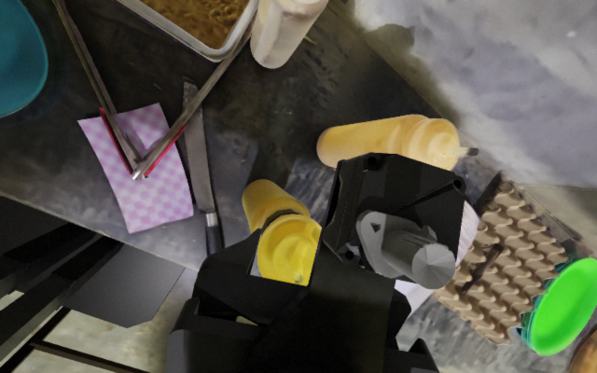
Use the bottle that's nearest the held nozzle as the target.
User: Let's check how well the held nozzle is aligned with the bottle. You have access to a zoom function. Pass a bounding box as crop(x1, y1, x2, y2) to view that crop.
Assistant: crop(220, 160, 350, 290)
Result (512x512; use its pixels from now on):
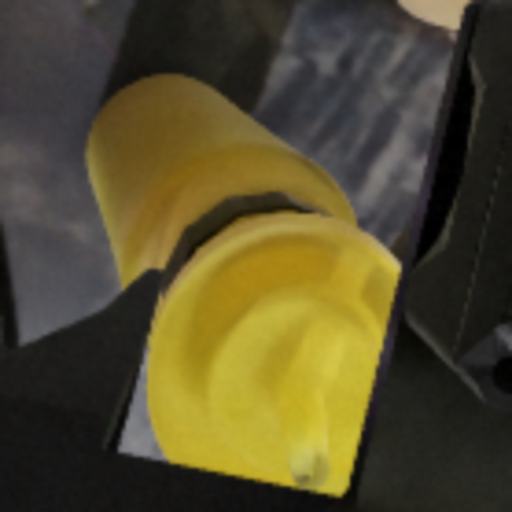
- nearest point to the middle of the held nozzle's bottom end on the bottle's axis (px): [315, 369]
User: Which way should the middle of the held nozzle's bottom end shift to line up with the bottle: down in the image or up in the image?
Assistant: down
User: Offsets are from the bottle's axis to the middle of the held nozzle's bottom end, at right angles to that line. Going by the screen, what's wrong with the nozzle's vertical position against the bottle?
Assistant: It's high
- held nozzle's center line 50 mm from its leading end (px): [311, 463]
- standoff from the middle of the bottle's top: 35.6 mm
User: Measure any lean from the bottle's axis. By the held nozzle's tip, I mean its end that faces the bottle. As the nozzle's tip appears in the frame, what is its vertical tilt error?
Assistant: Tip tilted down
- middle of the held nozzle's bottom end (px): [287, 349]
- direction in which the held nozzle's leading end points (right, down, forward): [-0.09, -0.09, 0.99]
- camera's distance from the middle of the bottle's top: 23.8 cm
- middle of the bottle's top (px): [274, 308]
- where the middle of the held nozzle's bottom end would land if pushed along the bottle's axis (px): [249, 290]
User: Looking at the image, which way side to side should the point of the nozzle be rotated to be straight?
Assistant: Left
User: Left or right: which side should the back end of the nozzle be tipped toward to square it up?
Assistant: Right
